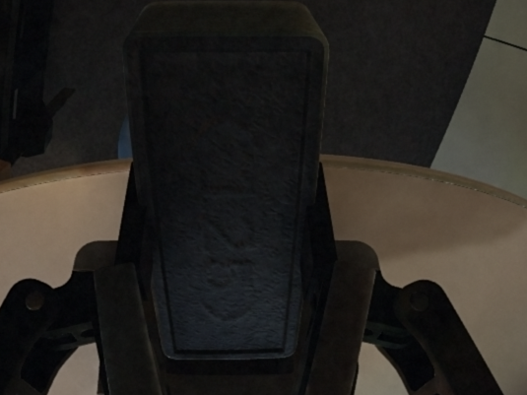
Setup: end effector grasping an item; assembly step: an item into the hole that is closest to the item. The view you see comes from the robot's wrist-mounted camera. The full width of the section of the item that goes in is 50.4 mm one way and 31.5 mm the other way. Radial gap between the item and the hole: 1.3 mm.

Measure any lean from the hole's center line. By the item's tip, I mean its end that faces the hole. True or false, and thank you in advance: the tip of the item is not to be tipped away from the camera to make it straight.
False
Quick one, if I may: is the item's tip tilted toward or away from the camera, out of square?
Toward
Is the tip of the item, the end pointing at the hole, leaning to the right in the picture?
Yes
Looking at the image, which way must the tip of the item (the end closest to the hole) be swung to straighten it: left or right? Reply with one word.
left
